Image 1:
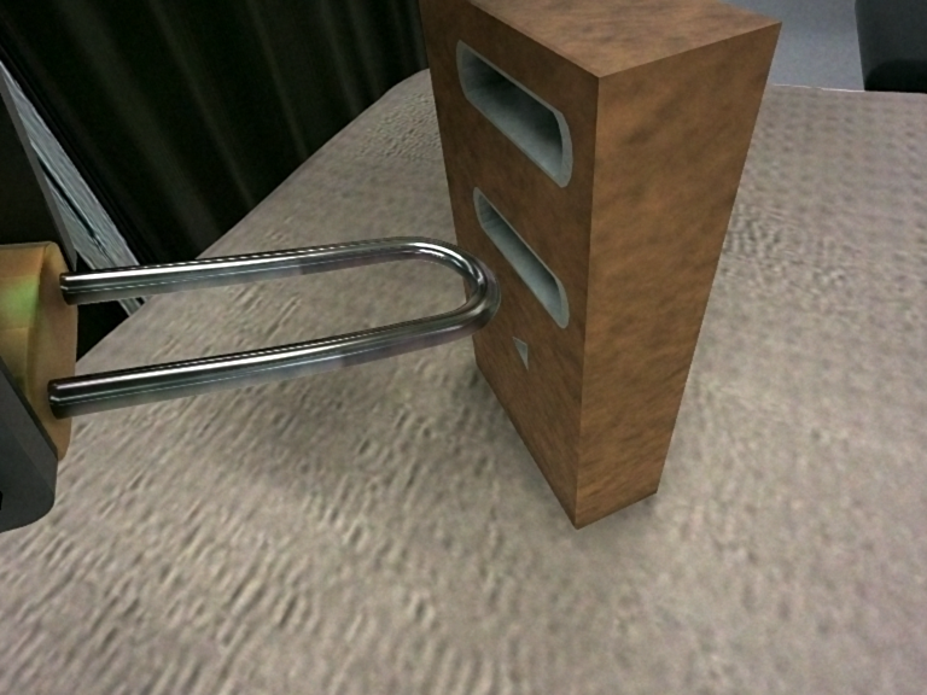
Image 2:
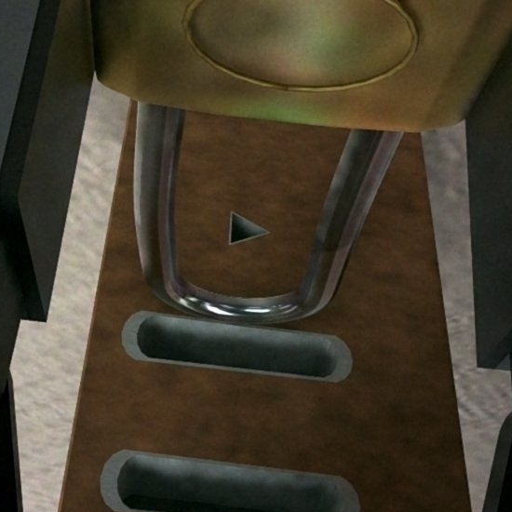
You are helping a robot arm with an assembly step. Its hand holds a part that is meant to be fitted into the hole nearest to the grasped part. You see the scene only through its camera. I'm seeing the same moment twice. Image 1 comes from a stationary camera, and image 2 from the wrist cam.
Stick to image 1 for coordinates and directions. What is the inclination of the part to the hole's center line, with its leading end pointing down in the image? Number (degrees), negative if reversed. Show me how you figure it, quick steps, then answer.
Leading end at (491, 273)
50 mm back along its center line: (209, 315)
If it were straight, that would be at (232, 368)
The difference has a component of 55.4 px up in the image
At about 6.1 px/mm, that's 55.4 / 6.1 = 9.1 mm
Its tail end leans asin(9.1 / 50) = 10° that way, so its leading end points down in the image
Final answer: 10

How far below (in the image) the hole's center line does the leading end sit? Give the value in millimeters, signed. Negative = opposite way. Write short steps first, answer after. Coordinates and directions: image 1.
Leading end at (491, 273), hole at (515, 251)
Gap along the axis ≈ 6.0 mm
Pushed straight in, it lands at (519, 263)
Its miss has a component of 12.5 px down in the image
Scale that way ≈ 5.2 px/mm
Offset = 12.5 / 5.2 = 2.4 mm
Final answer: 2.4

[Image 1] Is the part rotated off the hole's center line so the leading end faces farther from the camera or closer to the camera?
farther

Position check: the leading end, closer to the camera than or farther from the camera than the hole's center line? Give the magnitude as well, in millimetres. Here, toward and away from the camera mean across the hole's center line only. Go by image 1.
0.0 mm
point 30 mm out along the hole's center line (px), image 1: (368, 304)
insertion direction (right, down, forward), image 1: [0.92, -0.35, 0.18]
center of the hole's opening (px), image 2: (237, 345)
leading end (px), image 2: (234, 316)
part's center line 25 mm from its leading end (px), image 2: (248, 252)
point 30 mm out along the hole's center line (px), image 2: (264, 230)
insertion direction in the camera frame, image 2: [-0.12, 0.65, 0.75]
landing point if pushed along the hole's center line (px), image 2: (229, 336)
